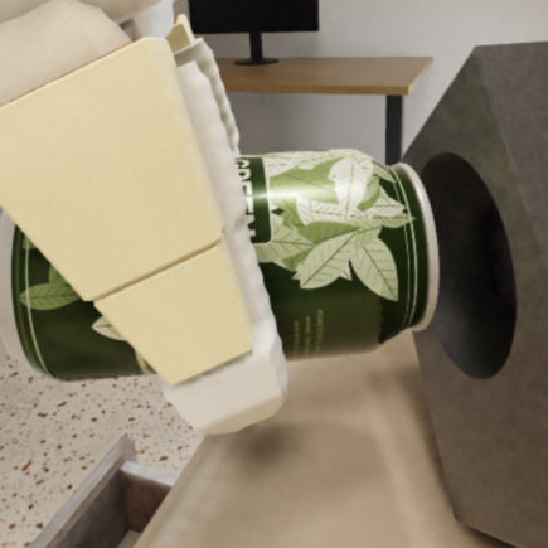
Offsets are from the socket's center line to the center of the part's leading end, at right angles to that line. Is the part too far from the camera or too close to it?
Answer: Too far from the camera, by 10.8 mm.
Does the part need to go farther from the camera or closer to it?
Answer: Closer to the camera, by 10.8 mm.
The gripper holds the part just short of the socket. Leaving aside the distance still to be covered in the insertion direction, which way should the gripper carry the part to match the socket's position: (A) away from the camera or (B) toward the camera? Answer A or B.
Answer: B
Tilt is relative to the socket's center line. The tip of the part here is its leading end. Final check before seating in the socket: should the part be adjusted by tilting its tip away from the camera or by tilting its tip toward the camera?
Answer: It should be adjusted by tilting its tip 3° away from the camera.
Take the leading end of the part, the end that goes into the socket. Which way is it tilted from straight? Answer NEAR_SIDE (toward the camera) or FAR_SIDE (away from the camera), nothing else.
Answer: NEAR_SIDE
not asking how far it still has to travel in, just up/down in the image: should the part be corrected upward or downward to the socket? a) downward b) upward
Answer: a
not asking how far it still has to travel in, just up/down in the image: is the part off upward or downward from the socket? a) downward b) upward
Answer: b
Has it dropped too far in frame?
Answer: No
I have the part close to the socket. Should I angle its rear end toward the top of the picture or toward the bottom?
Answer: Bottom
